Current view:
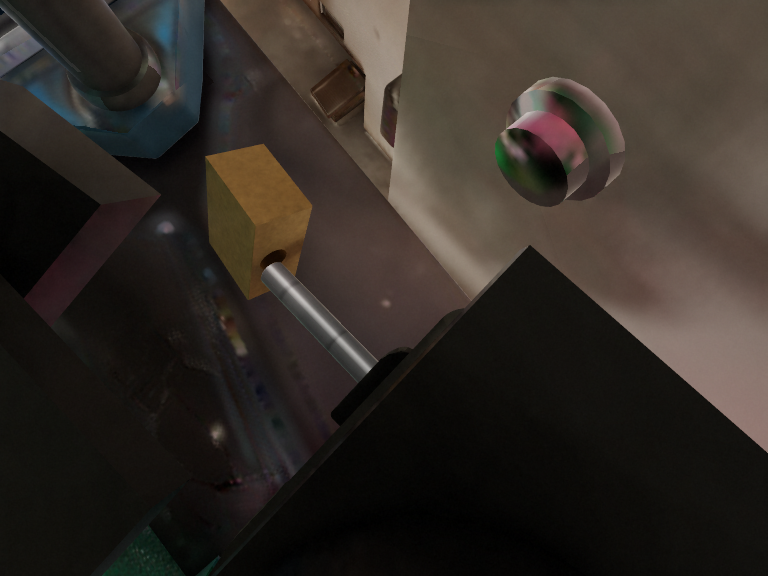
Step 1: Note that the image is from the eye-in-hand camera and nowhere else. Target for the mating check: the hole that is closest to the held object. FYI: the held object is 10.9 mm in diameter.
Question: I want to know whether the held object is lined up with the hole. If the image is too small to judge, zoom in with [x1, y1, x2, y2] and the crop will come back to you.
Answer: [210, 220, 350, 360]
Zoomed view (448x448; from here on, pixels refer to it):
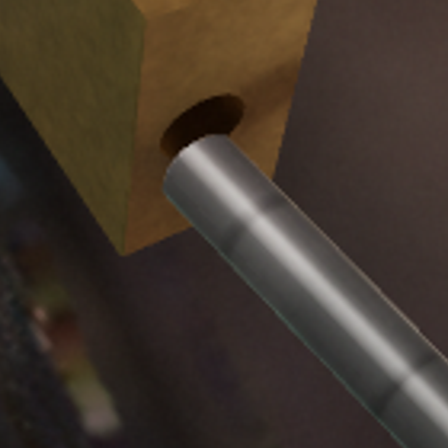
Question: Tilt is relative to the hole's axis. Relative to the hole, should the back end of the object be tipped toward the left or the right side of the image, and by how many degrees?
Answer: Toward the left side, 8 degrees
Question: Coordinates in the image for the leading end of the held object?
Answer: [194, 163]
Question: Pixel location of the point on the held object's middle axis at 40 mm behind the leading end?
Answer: [403, 380]
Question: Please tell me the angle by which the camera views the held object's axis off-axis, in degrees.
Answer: 63 degrees
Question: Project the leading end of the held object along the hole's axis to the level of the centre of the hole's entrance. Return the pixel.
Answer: [183, 147]
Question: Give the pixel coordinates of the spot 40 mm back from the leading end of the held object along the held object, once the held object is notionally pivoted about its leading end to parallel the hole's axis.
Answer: [368, 409]
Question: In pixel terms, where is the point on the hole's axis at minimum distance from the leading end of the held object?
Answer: [214, 142]
